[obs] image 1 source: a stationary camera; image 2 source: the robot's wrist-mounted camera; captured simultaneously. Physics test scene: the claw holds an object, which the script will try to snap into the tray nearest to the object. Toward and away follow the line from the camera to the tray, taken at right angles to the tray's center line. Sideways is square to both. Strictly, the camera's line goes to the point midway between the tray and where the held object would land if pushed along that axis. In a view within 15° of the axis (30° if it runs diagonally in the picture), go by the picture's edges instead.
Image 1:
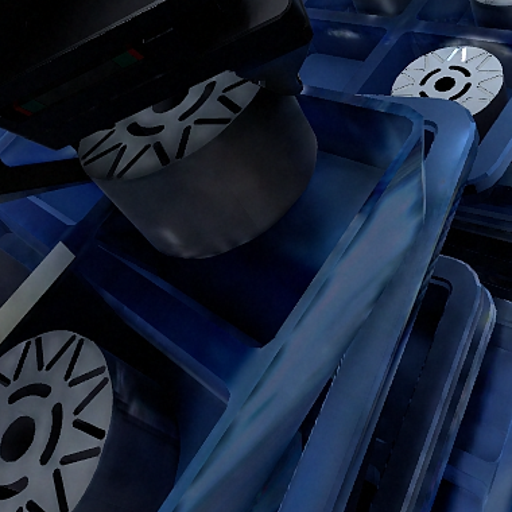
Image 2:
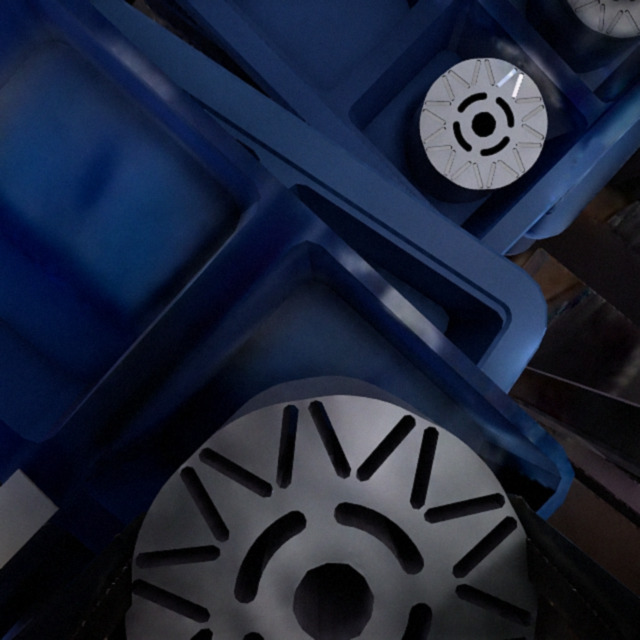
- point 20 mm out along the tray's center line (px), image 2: (329, 514)
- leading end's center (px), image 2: (326, 511)
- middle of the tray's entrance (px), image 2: (326, 480)
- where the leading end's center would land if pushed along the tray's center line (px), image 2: (325, 494)
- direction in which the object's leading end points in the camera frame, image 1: [0.44, 0.67, 0.60]

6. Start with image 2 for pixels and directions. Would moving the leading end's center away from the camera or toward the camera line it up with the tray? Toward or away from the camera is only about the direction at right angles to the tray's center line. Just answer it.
toward

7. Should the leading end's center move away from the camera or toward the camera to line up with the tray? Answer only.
toward
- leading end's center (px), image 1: (226, 178)
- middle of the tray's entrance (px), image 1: (239, 185)
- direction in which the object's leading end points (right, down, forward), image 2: [-0.02, 0.04, 1.00]
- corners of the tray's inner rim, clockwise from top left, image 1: (225, 76), (421, 119), (261, 357), (88, 239)

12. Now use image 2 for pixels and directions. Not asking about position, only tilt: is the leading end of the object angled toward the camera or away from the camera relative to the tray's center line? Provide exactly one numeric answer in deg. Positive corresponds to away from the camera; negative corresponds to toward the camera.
6
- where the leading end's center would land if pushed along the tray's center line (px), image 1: (239, 193)
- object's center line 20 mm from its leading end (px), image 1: (200, 141)
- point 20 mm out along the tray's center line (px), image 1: (215, 154)
